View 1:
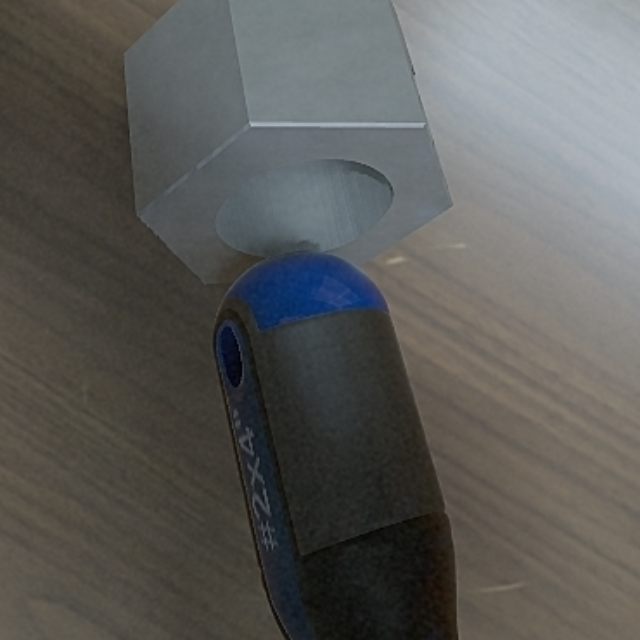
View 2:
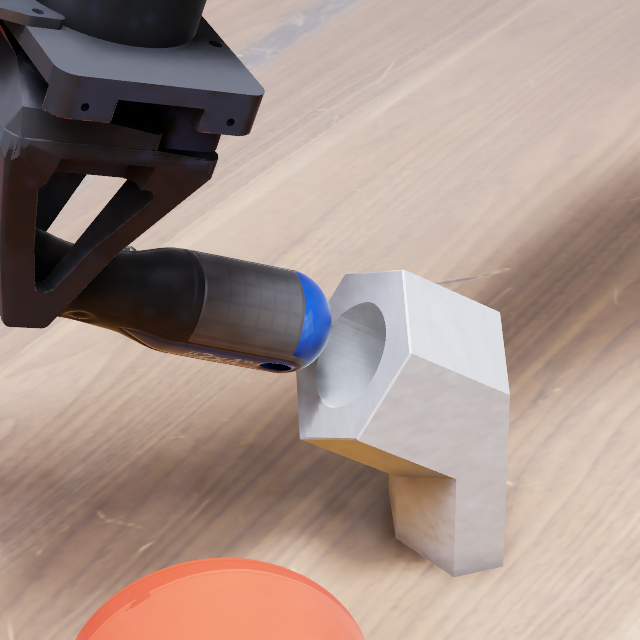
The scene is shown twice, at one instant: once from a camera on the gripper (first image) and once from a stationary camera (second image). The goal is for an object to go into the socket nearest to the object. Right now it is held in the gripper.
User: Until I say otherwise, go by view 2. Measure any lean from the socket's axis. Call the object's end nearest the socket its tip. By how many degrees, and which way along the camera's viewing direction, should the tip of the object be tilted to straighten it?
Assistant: 2° away from the camera

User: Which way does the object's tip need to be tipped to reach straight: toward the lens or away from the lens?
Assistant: Away from the lens, by 2°.

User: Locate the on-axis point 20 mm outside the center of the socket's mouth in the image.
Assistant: x=301, y=334

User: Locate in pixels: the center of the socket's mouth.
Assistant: x=350, y=354

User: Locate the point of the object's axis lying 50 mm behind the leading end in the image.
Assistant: x=186, y=302

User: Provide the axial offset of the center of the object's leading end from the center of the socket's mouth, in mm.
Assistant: 10.8 mm

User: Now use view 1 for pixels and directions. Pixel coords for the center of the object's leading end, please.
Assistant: x=284, y=260

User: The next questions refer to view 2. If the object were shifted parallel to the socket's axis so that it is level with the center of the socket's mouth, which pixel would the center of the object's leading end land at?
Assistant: x=348, y=339

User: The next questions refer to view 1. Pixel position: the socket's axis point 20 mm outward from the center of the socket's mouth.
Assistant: x=323, y=299

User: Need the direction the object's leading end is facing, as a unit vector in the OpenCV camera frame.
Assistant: [-0.28, -0.88, 0.39]

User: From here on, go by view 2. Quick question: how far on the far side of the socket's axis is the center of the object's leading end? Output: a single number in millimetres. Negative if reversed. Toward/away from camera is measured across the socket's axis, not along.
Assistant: 4.4

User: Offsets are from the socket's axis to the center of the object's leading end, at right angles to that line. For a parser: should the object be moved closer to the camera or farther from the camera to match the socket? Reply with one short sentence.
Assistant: It should be moved closer to the camera.

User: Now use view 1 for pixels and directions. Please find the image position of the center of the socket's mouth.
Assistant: x=305, y=211

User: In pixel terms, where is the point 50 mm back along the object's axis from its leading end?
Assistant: x=350, y=526

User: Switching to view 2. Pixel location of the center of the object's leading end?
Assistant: x=322, y=328

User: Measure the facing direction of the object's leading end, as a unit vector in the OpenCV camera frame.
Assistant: [0.86, 0.17, 0.48]

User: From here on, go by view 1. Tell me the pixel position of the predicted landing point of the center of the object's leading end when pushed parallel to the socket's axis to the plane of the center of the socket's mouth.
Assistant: x=276, y=213

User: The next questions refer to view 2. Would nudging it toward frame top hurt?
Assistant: Yes

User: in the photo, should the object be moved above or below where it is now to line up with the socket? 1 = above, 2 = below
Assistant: 2

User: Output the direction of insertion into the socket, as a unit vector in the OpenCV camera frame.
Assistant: [0.79, 0.33, 0.52]

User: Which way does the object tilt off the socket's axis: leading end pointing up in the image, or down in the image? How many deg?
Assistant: Up, 10°

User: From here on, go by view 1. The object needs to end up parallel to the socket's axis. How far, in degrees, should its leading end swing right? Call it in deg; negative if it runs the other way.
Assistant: 3

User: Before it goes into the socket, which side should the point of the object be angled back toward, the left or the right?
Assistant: It should be angled back toward the right.
